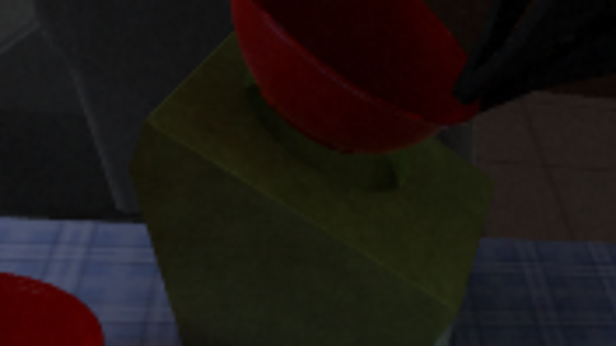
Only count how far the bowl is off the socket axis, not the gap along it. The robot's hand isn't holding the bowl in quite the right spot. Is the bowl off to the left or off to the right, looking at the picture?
It's off to the left.
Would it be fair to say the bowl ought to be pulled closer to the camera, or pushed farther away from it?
pushed
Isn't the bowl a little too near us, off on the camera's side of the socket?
Yes
